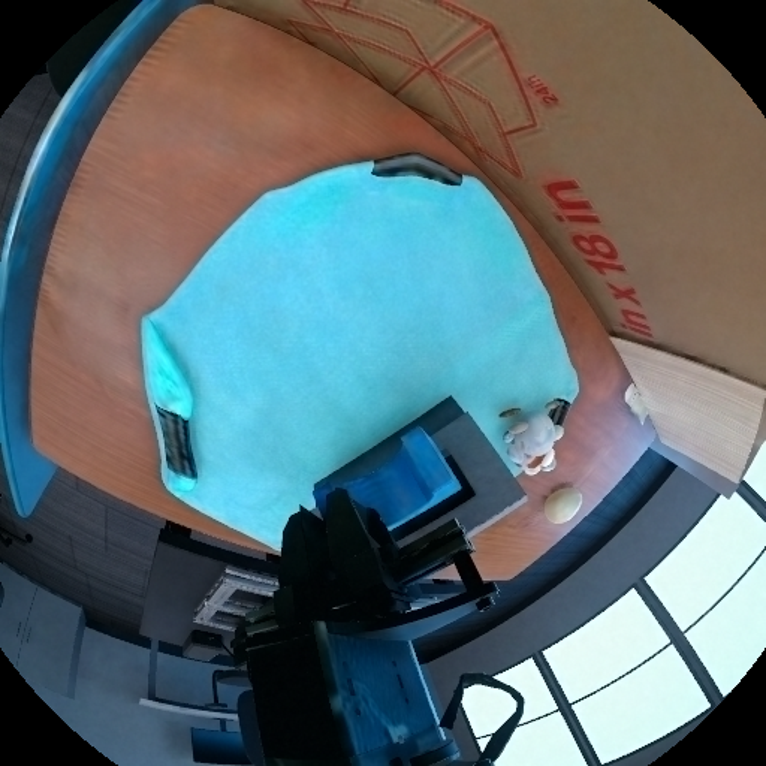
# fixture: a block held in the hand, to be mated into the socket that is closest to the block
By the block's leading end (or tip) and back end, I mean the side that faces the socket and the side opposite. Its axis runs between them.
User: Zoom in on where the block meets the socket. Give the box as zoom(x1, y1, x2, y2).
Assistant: zoom(310, 400, 530, 620)
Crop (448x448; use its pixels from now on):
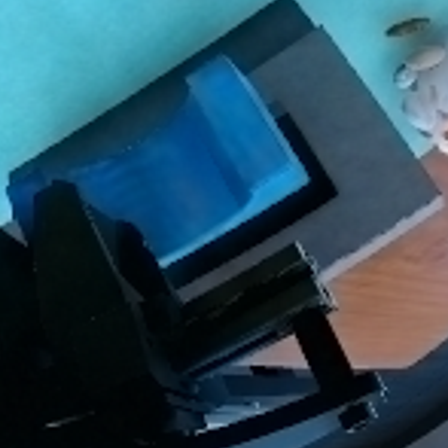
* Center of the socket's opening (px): [206, 207]
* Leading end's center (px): [180, 194]
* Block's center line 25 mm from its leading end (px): [145, 181]
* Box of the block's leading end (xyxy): [62, 85, 311, 297]
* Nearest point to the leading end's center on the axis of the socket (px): [195, 202]
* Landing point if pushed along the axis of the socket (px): [191, 200]
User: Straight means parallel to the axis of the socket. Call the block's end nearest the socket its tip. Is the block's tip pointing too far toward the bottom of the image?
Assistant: No
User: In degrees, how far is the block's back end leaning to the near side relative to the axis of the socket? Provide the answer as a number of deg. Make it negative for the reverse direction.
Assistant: 7
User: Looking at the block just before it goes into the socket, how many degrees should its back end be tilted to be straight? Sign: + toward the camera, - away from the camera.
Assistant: -7°
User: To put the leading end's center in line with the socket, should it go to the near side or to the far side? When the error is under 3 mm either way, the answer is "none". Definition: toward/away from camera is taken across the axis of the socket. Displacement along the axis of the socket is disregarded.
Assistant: Near side
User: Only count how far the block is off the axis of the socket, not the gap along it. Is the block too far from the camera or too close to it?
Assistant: Too far from the camera, by 4.8 mm.
